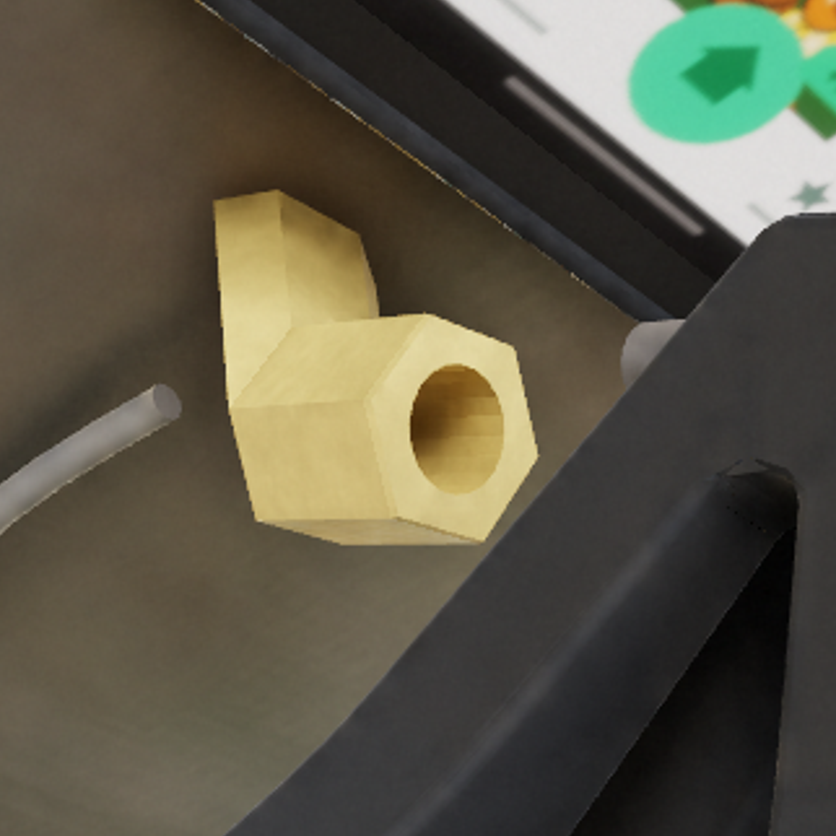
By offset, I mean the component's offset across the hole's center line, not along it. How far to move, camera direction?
10.3 mm away from the camera.

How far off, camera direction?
10.3 mm too close to the camera.

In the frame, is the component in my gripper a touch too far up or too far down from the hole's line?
up

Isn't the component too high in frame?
Yes
